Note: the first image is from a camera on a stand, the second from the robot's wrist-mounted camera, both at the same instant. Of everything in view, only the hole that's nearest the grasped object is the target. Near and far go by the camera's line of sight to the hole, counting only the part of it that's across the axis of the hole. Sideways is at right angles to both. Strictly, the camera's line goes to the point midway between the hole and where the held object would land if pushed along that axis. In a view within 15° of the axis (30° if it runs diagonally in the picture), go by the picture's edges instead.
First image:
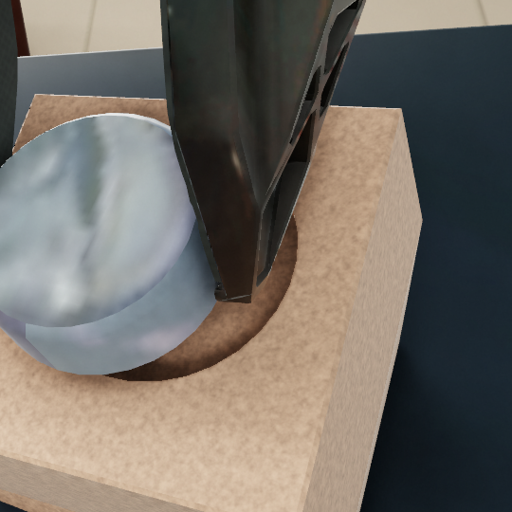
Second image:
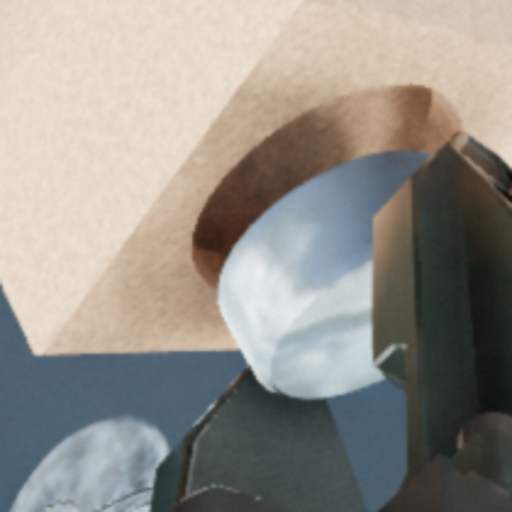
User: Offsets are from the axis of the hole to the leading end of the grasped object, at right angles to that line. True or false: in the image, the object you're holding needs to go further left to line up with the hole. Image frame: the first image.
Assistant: False

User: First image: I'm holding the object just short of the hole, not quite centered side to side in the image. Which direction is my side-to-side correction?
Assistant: Rightward.
